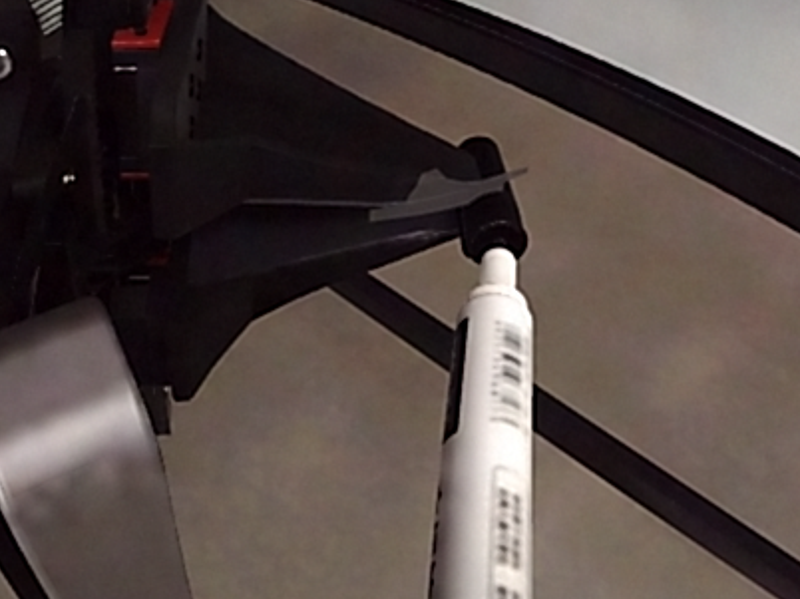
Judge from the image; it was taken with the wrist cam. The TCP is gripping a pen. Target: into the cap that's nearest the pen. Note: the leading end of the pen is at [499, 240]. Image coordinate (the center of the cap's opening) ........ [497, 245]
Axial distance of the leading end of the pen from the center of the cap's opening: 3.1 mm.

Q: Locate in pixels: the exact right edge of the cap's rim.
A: [522, 239]

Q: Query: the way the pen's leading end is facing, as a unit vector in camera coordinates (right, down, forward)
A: [-0.02, -0.75, 0.66]

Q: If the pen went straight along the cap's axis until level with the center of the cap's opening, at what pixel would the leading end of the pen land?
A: [497, 231]

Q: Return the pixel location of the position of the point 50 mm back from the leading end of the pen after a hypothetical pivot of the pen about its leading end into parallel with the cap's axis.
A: [542, 424]

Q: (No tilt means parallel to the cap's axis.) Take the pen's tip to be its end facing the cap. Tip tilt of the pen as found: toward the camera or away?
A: As found, the tip is tilted 8° away from the camera.

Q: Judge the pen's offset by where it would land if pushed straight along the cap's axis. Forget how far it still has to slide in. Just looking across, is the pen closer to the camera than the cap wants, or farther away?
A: closer

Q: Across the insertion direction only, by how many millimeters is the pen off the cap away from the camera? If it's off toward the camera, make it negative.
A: -4 mm

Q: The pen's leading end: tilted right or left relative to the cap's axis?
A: right
